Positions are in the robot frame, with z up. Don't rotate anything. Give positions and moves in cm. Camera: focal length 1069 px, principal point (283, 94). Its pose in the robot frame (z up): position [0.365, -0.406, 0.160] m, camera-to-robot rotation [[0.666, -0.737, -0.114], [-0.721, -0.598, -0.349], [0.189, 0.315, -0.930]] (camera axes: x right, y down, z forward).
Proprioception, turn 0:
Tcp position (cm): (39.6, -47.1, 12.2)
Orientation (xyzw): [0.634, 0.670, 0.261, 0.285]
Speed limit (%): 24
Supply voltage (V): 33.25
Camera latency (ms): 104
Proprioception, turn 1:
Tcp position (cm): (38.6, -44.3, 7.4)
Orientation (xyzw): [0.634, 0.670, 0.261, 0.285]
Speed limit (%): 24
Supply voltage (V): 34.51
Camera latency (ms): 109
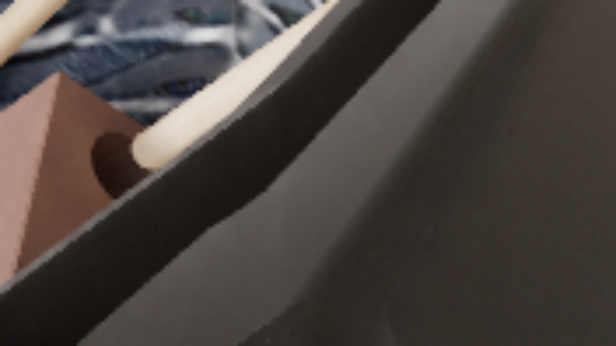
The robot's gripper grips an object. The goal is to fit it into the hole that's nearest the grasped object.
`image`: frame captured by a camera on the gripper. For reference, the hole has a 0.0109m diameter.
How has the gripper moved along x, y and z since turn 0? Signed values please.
(-1.0, 2.8, -4.8)
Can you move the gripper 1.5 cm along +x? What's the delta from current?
(1.5, 0.0, 0.0)
